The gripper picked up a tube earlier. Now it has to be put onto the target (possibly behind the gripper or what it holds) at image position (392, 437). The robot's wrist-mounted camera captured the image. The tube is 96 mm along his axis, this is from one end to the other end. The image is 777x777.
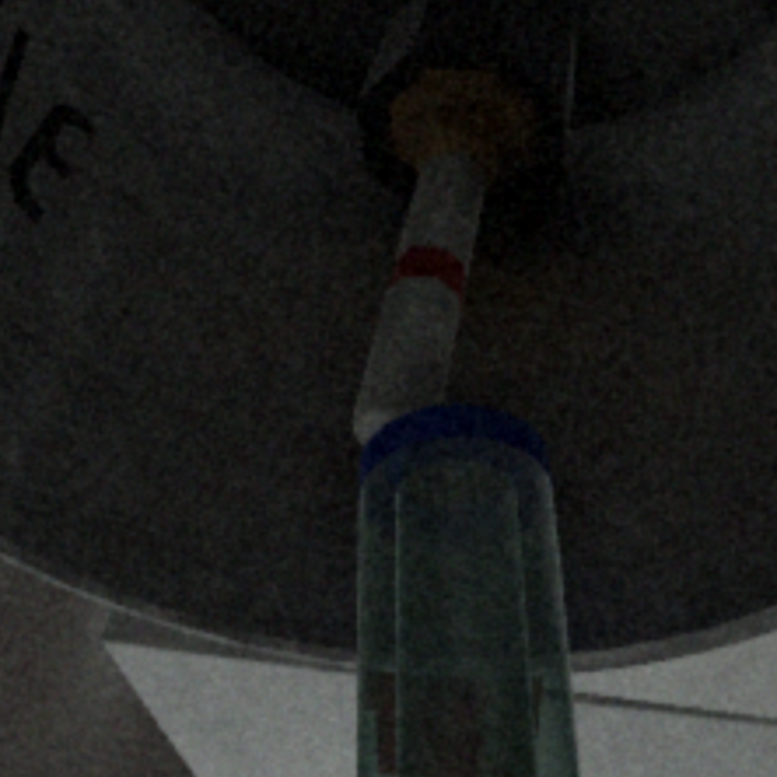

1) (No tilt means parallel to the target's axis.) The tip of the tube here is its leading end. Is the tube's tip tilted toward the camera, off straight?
No.
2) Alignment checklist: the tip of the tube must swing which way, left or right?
right
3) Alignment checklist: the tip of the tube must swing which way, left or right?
right
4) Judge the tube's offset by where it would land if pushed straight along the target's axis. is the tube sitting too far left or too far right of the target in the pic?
too far right
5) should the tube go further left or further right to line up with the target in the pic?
further left
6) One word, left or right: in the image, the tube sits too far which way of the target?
right
